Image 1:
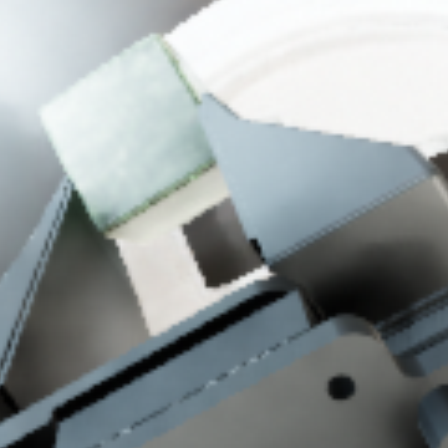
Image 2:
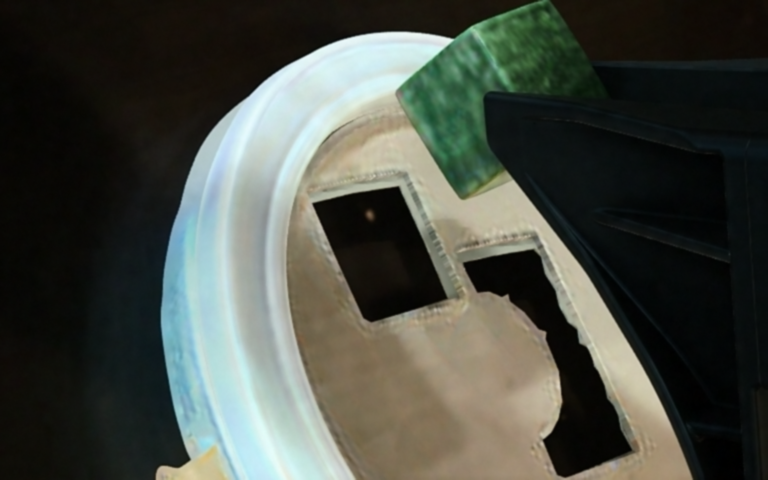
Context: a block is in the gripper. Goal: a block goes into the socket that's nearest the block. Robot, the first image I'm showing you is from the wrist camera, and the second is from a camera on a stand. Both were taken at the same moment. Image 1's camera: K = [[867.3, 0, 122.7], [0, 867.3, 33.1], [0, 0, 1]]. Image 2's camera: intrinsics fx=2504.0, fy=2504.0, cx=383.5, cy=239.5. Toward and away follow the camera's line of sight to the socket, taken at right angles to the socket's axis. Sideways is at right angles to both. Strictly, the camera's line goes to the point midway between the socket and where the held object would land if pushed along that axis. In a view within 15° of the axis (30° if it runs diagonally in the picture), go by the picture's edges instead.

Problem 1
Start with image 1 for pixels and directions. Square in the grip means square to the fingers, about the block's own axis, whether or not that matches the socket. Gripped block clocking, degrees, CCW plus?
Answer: +2°

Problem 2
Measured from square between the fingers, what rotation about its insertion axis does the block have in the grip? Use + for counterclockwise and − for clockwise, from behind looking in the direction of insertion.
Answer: 2°

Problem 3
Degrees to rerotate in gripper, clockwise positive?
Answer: +2°

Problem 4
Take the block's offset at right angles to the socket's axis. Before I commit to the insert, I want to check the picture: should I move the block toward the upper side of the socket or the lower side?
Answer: Move it toward the lower side in the picture.

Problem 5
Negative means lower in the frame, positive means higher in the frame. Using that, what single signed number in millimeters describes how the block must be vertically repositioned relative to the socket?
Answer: -6 mm

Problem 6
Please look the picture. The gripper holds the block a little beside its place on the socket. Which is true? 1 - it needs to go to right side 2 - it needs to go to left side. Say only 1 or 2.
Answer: 1

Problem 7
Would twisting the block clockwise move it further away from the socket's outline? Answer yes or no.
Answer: No

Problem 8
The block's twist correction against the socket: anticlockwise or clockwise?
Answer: The twist correction is clockwise.

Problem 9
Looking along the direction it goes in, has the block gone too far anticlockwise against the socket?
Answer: Yes

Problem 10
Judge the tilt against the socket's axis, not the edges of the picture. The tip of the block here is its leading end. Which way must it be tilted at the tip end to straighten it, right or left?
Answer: left

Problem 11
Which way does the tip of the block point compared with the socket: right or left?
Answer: Right

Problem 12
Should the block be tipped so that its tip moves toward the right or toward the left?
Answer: Its tip should move toward the left.
